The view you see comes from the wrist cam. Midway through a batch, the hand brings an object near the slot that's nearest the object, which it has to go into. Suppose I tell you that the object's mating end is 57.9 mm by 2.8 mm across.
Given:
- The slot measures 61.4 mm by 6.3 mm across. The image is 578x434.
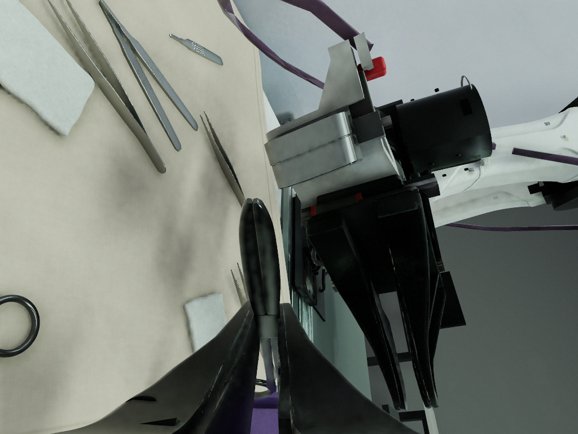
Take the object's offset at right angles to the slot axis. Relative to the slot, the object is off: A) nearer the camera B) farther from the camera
A
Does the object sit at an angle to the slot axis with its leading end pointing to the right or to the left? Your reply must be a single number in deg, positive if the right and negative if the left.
1.4
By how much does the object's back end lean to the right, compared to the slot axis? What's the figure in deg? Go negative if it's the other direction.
-1.4
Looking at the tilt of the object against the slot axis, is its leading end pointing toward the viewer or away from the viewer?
away
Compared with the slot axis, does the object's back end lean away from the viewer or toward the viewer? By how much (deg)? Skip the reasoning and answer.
toward, 3.4°
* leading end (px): [277, 396]
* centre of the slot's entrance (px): [277, 403]
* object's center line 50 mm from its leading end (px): [274, 367]
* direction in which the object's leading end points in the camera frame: [0.01, 0.62, 0.78]
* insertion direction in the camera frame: [-0.01, 0.67, 0.74]
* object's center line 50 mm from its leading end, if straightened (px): [276, 360]
